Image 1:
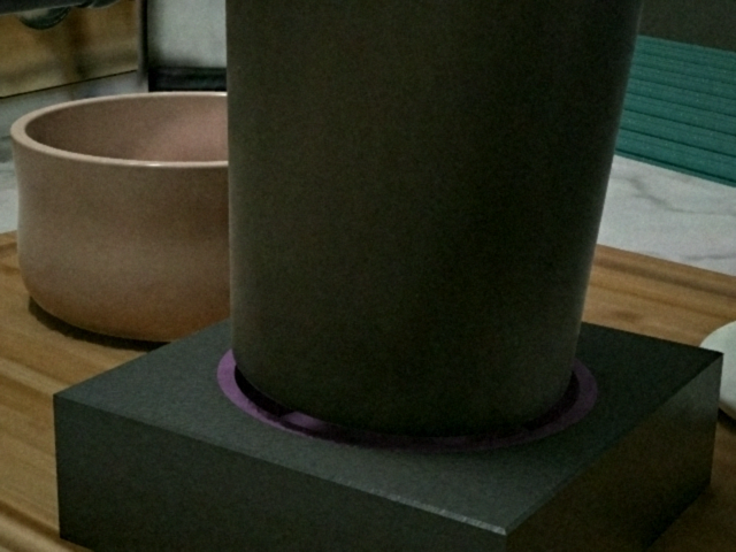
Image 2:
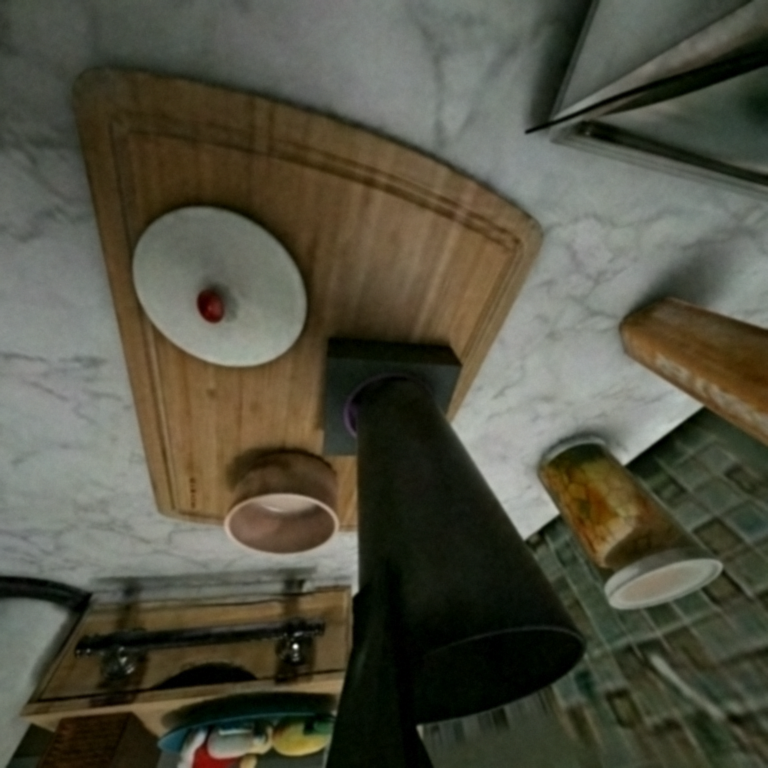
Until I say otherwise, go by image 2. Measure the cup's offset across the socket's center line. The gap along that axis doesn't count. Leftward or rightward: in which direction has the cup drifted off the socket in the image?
Rightward

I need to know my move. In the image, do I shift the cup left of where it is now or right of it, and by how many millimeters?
Left of it, 5.0 mm

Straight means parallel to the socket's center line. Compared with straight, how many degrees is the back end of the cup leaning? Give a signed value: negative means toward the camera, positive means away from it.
-3°

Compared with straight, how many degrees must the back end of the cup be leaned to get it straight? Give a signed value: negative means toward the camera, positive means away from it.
+3°

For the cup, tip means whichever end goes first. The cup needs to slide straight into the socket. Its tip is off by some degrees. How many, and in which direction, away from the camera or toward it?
3 degrees, away from the camera.

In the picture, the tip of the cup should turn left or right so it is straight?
right

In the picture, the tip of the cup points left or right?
left
